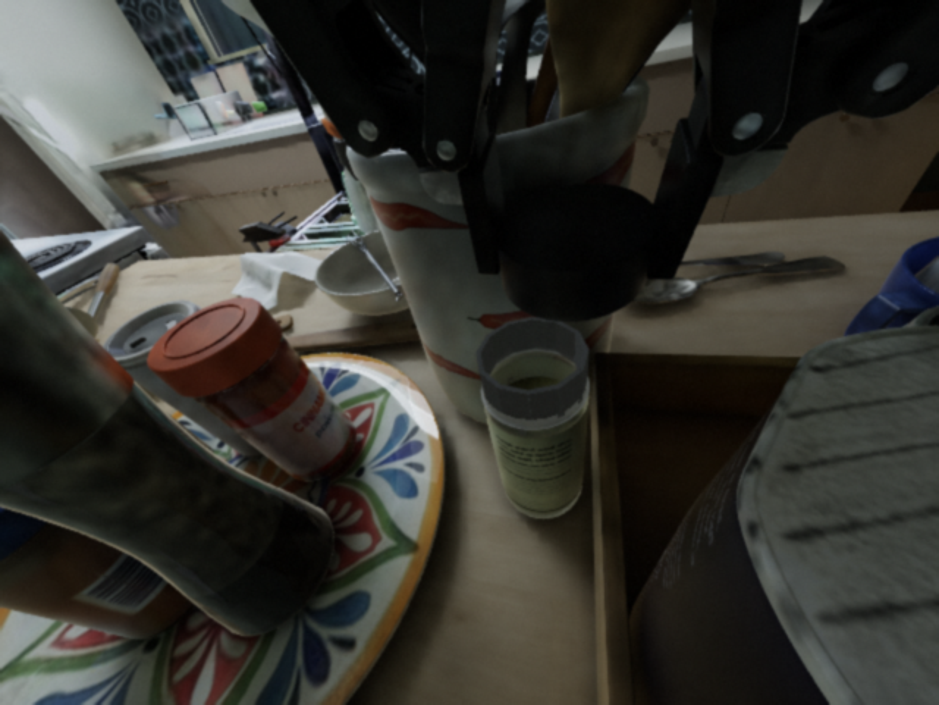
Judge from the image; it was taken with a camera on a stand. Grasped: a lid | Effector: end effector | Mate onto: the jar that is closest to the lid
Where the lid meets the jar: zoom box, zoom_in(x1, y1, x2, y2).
zoom_in(400, 180, 710, 490)
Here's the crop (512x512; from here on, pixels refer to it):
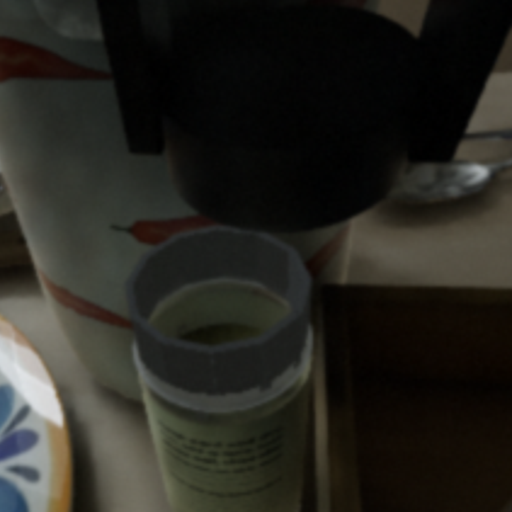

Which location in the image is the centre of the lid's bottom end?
(282, 150)

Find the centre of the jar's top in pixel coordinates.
(213, 280)

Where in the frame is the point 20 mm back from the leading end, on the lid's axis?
(285, 66)

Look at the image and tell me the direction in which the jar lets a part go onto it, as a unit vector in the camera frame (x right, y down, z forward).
[0.18, 0.72, 0.67]

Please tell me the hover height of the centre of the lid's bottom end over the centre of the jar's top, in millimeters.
27.1 mm

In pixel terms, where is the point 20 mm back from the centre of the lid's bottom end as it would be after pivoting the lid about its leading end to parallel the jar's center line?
(284, 59)

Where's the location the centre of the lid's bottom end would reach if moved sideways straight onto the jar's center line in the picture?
(205, 186)

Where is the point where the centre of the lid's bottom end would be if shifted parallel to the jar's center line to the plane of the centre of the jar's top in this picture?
(280, 246)

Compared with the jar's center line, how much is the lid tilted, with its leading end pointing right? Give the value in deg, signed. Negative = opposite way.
0

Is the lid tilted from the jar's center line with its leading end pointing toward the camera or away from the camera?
Away

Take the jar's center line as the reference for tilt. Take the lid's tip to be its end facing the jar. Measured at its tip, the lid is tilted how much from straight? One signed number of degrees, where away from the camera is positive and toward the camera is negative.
+8°

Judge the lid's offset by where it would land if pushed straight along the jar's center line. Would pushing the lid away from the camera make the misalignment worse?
Yes
